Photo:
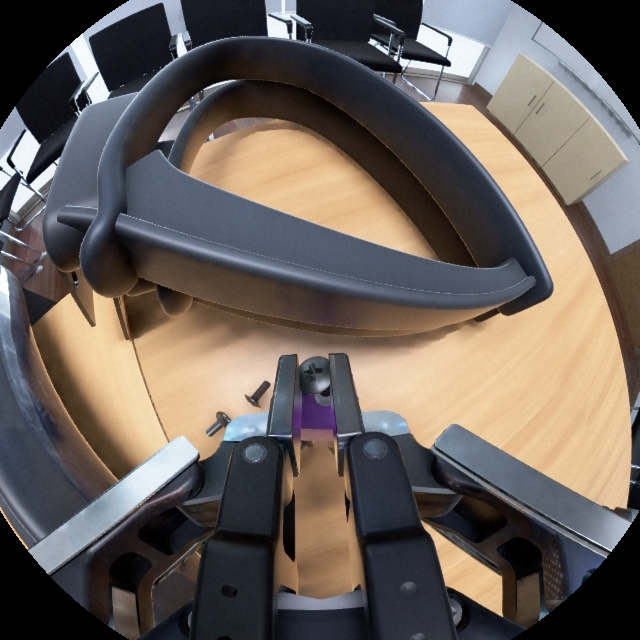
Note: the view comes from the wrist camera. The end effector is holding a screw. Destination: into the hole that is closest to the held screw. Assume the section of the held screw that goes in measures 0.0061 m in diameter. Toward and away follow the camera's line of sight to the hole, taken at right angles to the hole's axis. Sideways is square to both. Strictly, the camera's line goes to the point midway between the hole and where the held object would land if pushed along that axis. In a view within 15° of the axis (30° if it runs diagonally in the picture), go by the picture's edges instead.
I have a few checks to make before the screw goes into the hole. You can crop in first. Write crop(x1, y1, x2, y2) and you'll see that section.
crop(300, 350, 400, 450)
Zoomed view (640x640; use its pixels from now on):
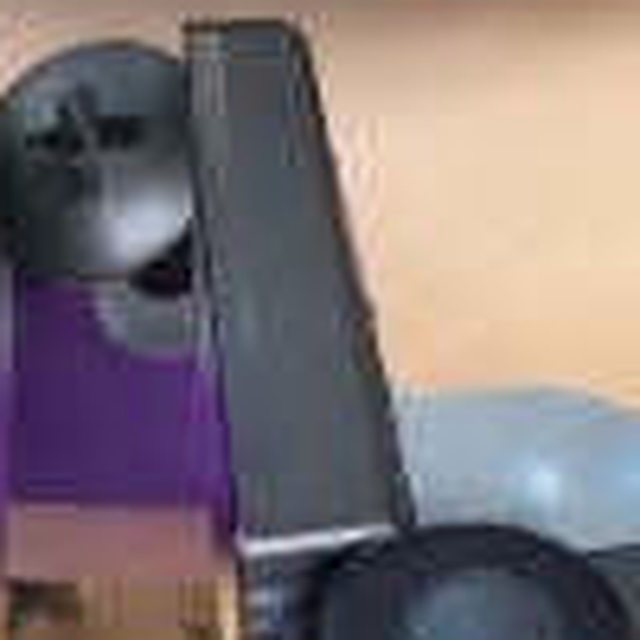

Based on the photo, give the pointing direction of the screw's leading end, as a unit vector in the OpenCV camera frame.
[0.31, 0.58, 0.75]

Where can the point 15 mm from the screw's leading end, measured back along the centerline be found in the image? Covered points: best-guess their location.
[99, 166]

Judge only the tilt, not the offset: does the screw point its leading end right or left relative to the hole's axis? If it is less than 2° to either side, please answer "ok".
Right

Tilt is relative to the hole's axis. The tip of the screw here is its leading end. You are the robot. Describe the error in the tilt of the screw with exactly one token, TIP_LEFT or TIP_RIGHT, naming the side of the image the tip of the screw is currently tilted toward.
TIP_RIGHT

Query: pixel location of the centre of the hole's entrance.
[168, 283]

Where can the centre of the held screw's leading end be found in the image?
[176, 261]

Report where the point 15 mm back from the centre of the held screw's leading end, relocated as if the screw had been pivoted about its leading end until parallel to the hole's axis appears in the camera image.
[127, 160]

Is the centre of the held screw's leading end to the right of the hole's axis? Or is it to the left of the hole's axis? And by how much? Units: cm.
Right, 0.1 cm

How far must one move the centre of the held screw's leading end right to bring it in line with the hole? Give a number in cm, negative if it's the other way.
-0.1

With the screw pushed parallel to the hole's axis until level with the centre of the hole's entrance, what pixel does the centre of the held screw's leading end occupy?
[222, 353]

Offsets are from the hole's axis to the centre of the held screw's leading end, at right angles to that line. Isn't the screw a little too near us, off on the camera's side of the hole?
Yes

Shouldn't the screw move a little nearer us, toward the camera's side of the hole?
No
